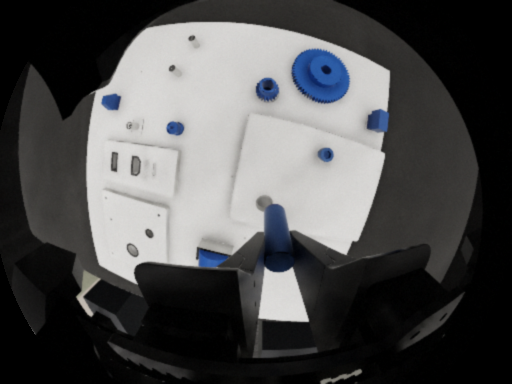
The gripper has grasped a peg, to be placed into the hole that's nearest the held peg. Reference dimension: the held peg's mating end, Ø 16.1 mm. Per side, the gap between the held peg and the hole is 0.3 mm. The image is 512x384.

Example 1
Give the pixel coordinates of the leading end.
[274, 213]
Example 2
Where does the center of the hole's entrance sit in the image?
[264, 203]
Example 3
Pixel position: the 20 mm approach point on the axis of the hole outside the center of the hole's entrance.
[264, 210]
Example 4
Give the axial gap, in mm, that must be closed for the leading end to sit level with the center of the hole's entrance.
Hard to tell at this size: roughly 36 to 55 mm. A closer look would help.
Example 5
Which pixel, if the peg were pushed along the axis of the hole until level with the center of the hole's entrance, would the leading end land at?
[271, 197]
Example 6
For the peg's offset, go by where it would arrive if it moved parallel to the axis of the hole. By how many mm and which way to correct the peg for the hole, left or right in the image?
7 mm left
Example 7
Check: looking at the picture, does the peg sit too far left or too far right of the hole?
Too far right
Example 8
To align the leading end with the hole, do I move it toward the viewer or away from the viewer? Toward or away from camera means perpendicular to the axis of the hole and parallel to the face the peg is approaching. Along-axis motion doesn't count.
Away
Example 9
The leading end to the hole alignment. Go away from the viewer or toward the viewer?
Away
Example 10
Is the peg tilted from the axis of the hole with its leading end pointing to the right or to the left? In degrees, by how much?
2 degrees right
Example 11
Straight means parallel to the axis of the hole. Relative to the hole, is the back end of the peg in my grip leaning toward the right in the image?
No
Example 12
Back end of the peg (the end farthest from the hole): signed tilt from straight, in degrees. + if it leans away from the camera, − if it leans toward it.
11°
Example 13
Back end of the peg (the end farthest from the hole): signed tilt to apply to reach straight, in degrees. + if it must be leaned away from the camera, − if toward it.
-11°
